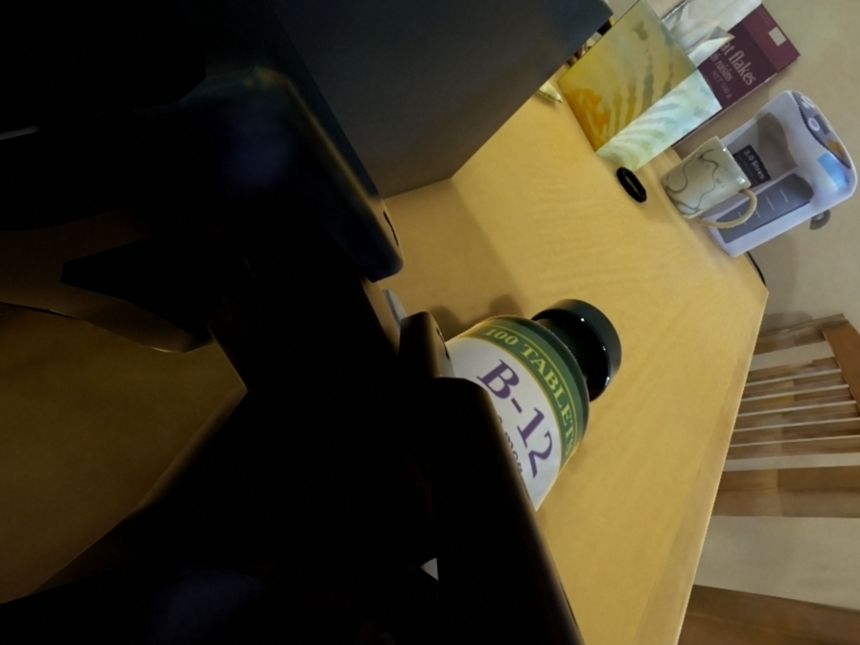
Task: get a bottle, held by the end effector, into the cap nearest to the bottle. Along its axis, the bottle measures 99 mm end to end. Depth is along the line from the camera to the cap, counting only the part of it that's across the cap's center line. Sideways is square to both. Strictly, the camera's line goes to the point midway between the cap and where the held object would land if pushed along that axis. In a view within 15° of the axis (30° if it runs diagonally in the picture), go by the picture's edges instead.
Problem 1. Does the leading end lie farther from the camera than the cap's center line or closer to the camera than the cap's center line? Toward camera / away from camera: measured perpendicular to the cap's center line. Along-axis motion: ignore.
farther
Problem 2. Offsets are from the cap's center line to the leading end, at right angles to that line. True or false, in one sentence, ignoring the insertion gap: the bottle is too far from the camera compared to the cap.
True, it is too far from the camera.
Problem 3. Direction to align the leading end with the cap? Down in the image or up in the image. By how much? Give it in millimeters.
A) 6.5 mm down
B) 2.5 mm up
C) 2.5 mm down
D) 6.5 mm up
C
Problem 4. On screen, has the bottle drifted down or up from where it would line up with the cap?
Up
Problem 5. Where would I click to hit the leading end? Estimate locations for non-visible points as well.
[553, 356]
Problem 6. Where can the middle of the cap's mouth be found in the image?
[561, 358]
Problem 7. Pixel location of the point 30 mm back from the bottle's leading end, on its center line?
[509, 397]
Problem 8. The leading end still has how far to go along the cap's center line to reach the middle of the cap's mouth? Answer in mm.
1.1 mm
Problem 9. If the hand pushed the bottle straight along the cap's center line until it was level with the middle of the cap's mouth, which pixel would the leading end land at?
[554, 355]
